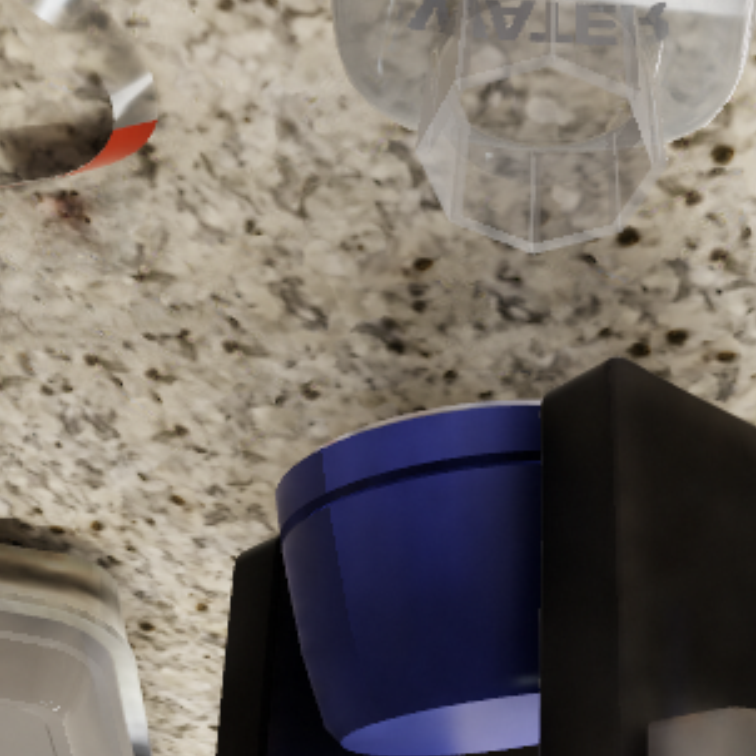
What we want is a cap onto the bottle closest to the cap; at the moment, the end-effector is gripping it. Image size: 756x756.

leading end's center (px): (465, 471)
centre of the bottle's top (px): (542, 159)
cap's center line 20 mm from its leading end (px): (499, 707)
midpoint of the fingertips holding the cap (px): (489, 499)
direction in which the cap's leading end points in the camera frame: [-0.13, -0.81, 0.58]
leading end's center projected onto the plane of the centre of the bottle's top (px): (487, 163)
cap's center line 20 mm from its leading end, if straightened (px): (450, 677)
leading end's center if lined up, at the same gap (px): (534, 468)

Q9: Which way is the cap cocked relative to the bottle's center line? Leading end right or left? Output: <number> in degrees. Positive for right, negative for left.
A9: -11

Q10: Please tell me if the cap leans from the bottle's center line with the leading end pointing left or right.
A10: left

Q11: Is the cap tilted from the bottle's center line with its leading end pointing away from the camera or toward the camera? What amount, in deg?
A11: toward, 20°
